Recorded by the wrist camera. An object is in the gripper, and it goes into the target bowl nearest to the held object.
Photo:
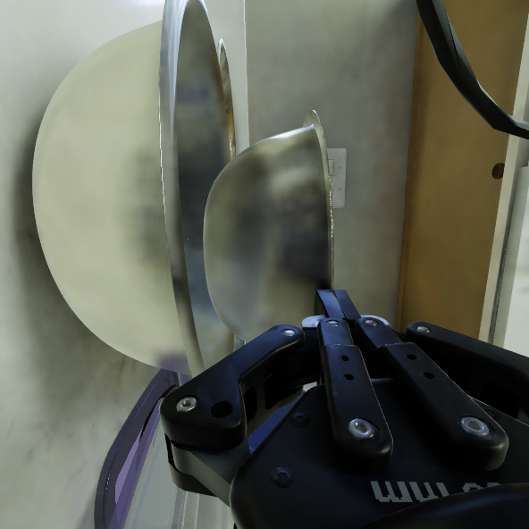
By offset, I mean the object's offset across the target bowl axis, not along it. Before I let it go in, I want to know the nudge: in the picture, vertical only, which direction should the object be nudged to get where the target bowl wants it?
Up

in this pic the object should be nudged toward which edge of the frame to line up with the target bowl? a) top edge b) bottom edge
a
